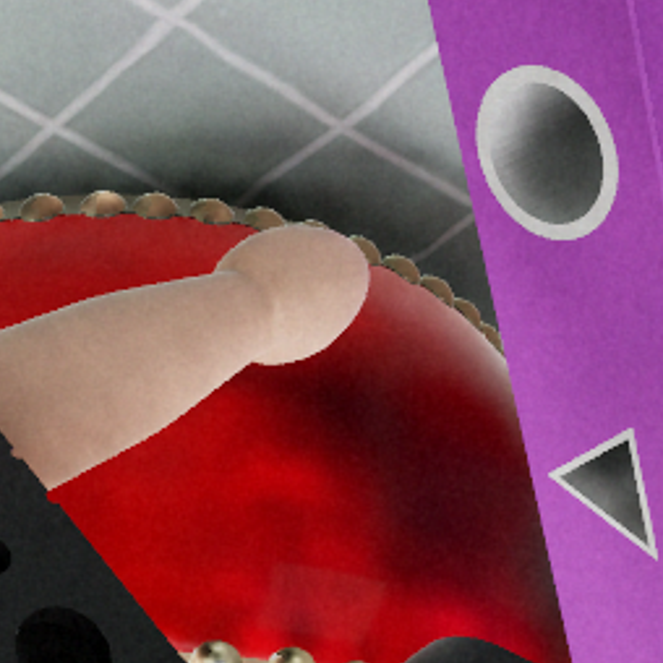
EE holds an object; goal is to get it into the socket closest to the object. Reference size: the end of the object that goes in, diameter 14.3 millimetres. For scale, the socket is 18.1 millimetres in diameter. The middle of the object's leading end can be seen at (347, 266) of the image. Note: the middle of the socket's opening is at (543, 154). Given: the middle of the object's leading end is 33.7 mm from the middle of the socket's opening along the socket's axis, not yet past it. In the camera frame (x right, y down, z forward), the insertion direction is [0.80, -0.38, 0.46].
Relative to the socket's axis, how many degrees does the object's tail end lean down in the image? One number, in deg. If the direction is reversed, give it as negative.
-1
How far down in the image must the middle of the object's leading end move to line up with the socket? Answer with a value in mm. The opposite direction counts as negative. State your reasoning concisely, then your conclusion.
Leading end at (347, 266), socket at (543, 154)
Gap along the axis ≈ 33.7 mm
Pushed straight in, it lands at (551, 171)
Its miss has a component of 18.8 px down in the image
Scale that way ≈ 8.15 px/mm
Offset = 18.8 / 8.15 = 2.3 mm
Answer: -2.3
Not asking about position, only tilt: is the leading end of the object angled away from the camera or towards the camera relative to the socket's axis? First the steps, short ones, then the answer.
If it were straight, the object would be seen about 54° from end-on
It's seen about 40° from end-on
Its tail end leans 54 - 40 = 14° towards the camera, so its leading end points away from the camera
Answer: away
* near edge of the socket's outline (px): (595, 130)
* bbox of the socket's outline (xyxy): [488, 82, 603, 224]
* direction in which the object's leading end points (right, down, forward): [0.68, -0.32, 0.66]
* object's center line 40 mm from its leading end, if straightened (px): (49, 404)
